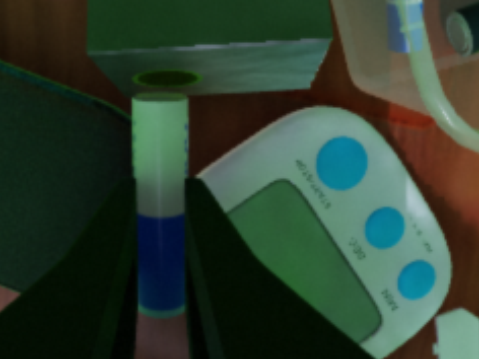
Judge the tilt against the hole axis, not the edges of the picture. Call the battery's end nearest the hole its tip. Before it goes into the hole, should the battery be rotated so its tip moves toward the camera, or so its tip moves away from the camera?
It should be rotated so its tip moves away from the camera.
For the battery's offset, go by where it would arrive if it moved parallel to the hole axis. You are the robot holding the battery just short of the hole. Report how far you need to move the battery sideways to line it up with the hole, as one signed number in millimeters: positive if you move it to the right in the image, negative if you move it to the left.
+1.5 mm
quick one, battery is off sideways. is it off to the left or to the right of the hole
to the left
